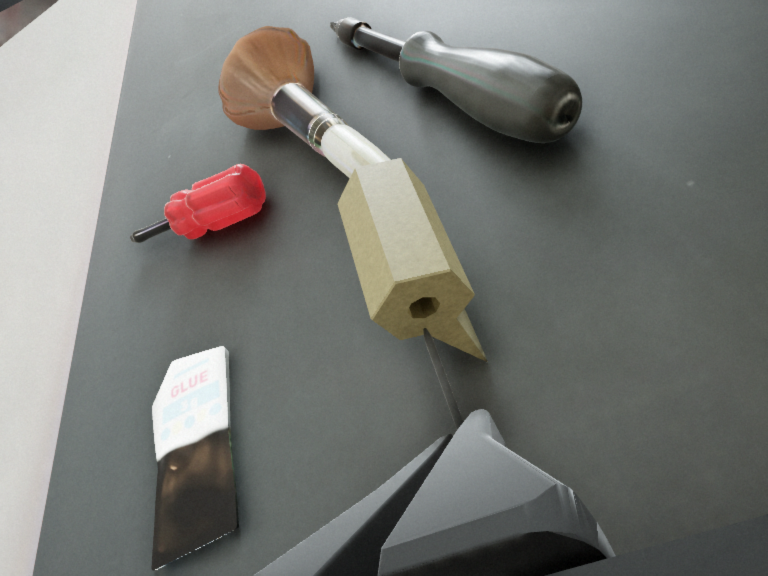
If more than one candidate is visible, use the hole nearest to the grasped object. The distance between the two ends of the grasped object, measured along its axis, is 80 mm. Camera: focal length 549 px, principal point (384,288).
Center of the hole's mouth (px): (423,307)
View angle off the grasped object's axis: 70°
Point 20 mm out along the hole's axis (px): (449,376)
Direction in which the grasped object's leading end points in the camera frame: [-0.29, -0.86, 0.43]
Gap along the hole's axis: 2.4 mm
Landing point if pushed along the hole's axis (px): (421,321)
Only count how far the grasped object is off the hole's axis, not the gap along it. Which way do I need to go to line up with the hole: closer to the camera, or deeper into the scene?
Closer to the camera.
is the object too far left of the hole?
yes
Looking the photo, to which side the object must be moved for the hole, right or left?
Right
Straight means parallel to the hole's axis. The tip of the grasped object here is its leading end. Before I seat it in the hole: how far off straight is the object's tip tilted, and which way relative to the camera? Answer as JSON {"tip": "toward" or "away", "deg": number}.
{"tip": "toward", "deg": 14}
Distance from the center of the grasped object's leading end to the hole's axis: 5.2 mm
